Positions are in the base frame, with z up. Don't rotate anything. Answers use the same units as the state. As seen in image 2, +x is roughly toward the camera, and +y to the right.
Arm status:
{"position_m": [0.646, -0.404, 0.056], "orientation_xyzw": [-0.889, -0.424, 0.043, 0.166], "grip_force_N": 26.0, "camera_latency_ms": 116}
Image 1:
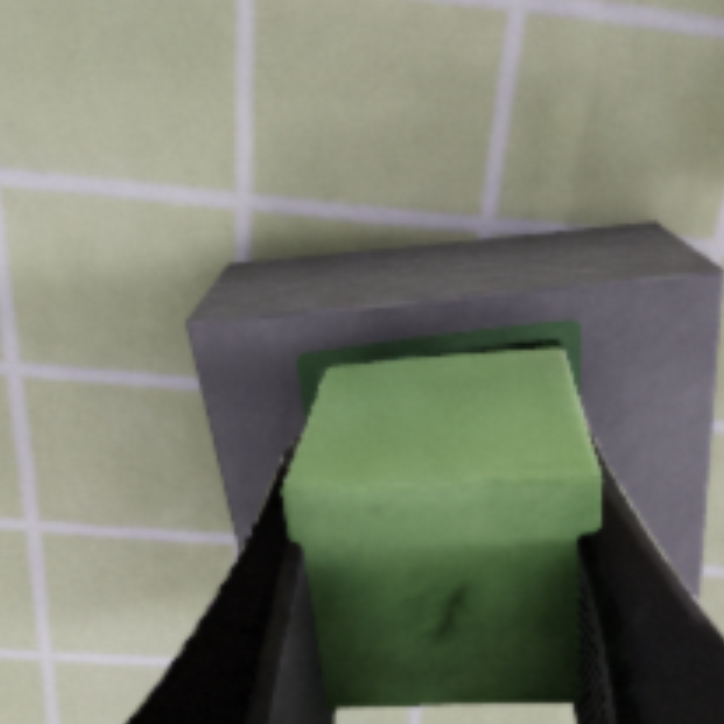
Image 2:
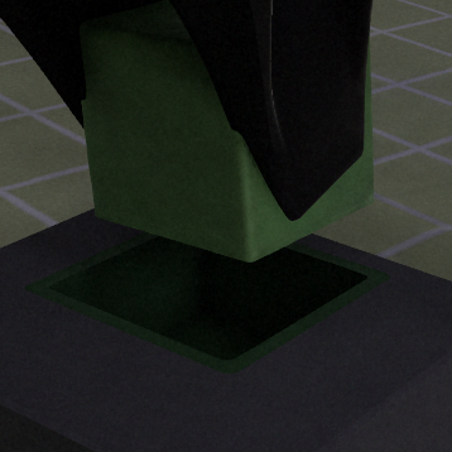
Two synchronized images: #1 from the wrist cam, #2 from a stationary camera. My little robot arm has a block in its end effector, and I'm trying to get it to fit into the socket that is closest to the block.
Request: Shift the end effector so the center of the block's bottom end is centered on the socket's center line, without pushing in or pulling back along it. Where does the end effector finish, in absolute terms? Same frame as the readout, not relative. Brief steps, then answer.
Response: Now at [0.646, -0.404, 0.056]
Move by [0.005, -0.004, 0.000]
x: 0.646 + 0.005 = 0.651
y: -0.404 - 0.004 = -0.408
z: 0.056 + 0.000 = 0.056
Answer: [0.651, -0.408, 0.056]
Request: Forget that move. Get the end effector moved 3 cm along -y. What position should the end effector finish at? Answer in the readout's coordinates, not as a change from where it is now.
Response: [0.646, -0.434, 0.056]
